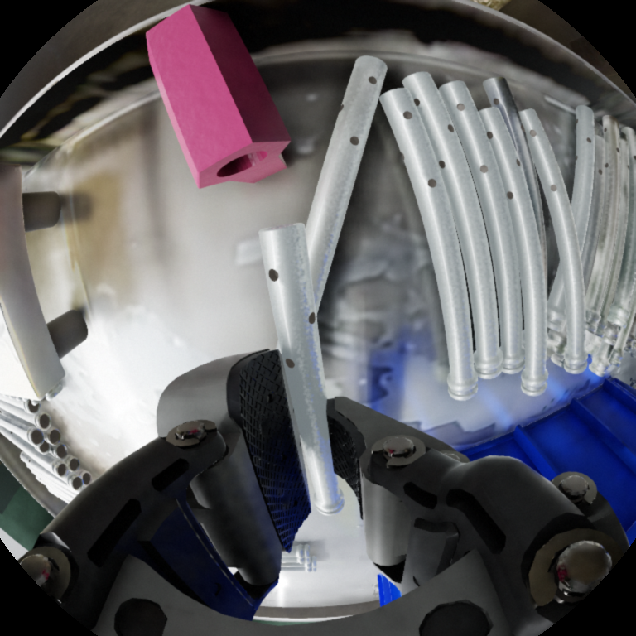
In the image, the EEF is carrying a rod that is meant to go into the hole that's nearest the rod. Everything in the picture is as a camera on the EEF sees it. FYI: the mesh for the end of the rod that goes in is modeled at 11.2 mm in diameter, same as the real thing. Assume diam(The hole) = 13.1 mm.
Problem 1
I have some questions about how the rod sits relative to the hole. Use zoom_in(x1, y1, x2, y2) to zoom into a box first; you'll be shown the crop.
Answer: zoom_in(80, 0, 410, 330)
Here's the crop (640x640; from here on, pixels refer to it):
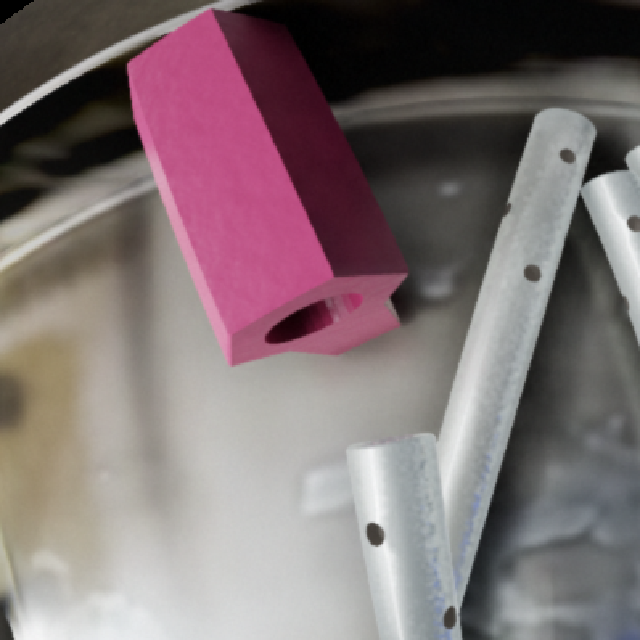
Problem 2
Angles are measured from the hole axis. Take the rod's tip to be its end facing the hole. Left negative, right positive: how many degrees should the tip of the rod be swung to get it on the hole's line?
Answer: -15°
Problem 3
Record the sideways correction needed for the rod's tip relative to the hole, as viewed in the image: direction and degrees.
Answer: Left, 15°
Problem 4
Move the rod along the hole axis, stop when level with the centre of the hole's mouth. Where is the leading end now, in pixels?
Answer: (333, 311)
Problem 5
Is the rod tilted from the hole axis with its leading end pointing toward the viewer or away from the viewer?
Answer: Toward
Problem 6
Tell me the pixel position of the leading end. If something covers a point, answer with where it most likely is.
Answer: (390, 438)
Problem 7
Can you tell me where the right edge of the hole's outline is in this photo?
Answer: (363, 297)
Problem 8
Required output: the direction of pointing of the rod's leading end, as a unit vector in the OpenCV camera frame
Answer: [-0.12, -0.91, -0.40]
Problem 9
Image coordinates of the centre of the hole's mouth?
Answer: (314, 319)
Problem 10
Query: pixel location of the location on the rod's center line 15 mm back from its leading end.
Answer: (407, 553)
